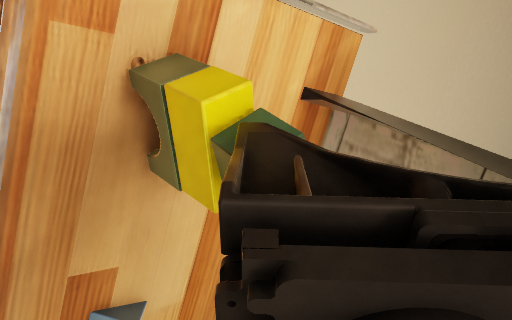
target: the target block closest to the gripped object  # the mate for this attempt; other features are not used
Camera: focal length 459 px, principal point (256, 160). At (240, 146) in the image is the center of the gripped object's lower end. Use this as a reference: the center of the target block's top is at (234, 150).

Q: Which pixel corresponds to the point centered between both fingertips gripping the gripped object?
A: (254, 152)
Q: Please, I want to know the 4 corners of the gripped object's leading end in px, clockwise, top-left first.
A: (208, 137), (260, 105), (268, 153), (221, 184)
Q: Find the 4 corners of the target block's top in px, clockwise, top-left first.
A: (201, 102), (253, 80), (259, 188), (215, 215)
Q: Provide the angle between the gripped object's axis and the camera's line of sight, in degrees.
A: 48°
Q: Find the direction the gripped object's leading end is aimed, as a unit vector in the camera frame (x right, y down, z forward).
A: [-0.63, -0.46, 0.63]
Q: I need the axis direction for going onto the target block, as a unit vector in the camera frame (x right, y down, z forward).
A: [-0.69, -0.38, 0.62]
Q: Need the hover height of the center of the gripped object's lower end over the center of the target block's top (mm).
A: 2.0 mm
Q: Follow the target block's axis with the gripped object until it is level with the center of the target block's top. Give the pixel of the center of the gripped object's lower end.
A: (237, 144)
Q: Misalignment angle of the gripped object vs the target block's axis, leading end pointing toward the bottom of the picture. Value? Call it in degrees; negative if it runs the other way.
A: -6
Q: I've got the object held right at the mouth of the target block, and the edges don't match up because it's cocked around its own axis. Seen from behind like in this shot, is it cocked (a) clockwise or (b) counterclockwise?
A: b
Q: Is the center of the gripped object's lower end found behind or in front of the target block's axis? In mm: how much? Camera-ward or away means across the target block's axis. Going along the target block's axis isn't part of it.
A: behind, 0.4 mm
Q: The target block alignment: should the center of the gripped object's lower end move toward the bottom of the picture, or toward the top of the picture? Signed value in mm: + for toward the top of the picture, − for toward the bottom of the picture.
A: -3.4
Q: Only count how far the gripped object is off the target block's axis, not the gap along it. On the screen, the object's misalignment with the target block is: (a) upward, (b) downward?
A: (a) upward
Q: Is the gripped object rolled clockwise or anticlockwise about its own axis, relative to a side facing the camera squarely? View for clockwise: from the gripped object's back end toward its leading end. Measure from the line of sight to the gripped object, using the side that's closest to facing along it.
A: clockwise
